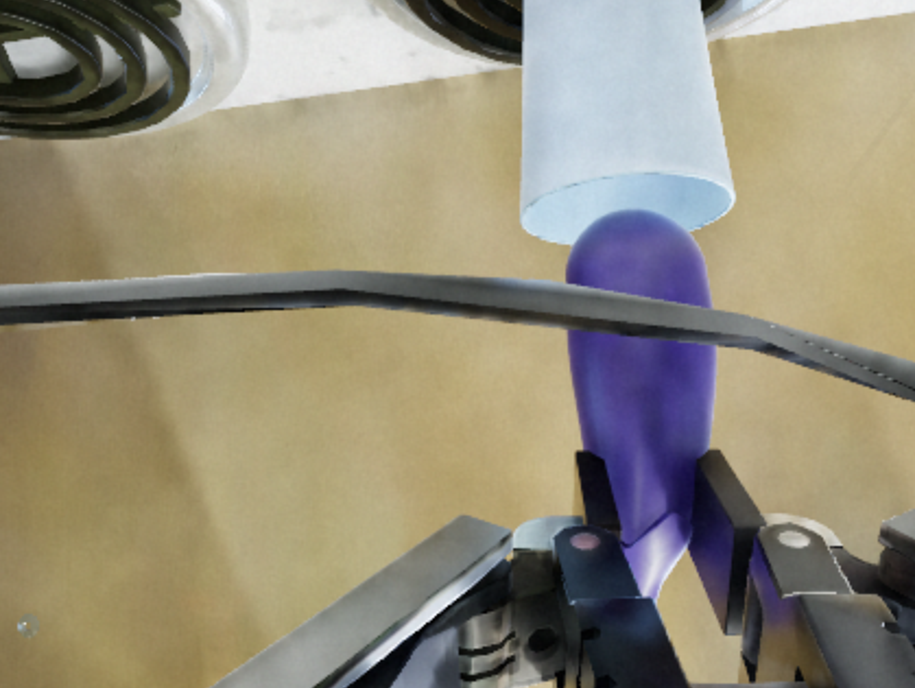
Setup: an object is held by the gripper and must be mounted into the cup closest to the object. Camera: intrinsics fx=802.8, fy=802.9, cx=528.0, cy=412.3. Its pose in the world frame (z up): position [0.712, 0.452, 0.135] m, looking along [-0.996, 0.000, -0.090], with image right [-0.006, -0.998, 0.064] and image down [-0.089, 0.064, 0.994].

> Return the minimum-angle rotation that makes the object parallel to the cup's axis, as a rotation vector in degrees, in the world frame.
[0, 3, 0]
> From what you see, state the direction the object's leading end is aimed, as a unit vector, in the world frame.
[0.06, 0.00, -1.00]
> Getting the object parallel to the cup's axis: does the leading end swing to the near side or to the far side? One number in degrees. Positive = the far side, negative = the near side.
3.4
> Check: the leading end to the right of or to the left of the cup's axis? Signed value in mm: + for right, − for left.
0.7
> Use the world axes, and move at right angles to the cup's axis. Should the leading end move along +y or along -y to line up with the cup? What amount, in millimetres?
-y, 0.7 mm
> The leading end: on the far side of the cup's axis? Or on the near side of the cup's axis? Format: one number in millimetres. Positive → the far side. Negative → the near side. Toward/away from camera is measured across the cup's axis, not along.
-10.1
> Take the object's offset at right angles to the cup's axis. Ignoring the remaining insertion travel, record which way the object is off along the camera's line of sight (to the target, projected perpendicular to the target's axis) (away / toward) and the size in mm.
Toward, 10.1 mm
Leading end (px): [629, 210]
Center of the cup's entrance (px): [626, 214]
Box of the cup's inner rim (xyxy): [525, 175, 730, 244]
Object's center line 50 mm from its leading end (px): [645, 441]
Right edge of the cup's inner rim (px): [730, 202]
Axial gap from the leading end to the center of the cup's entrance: 2.6 mm
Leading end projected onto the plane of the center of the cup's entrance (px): [628, 198]
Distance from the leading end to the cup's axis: 10.2 mm
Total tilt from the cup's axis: 3.5 degrees
